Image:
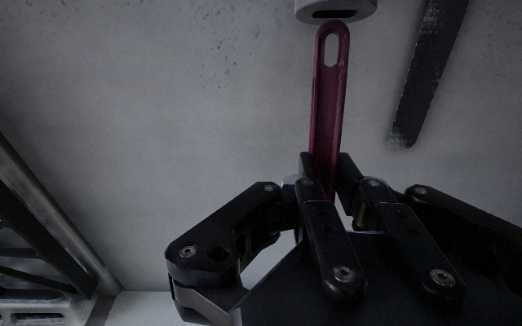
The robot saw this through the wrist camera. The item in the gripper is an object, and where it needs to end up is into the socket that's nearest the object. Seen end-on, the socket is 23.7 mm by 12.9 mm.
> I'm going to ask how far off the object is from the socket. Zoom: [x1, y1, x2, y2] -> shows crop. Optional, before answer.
[240, 0, 420, 180]
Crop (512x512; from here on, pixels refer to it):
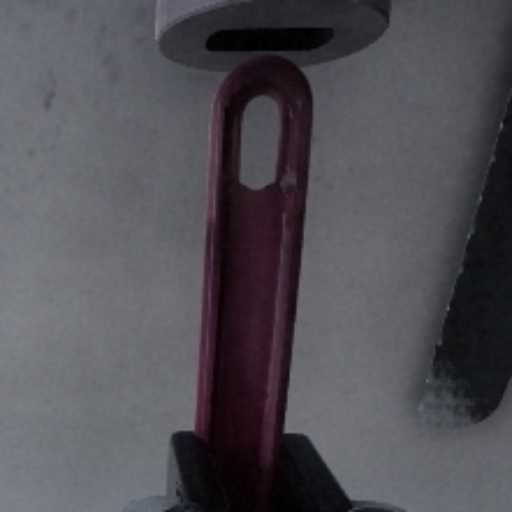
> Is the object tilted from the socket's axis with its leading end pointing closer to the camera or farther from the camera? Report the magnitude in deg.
1° farther
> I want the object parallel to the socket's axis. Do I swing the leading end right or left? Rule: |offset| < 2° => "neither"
neither
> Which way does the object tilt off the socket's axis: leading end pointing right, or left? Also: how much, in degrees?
1° right
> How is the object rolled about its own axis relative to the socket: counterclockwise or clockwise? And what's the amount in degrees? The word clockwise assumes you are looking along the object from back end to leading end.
8° counterclockwise
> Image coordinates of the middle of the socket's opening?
(268, 40)
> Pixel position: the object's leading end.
(264, 56)
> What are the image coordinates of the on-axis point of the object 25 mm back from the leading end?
(256, 191)
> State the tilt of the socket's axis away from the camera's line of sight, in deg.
73
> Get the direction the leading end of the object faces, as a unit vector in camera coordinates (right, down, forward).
[0.02, -0.98, -0.19]
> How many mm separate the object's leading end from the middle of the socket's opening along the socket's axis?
2.3 mm
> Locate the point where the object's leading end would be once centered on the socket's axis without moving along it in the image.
(267, 53)
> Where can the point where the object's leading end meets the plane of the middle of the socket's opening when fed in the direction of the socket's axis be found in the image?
(265, 43)
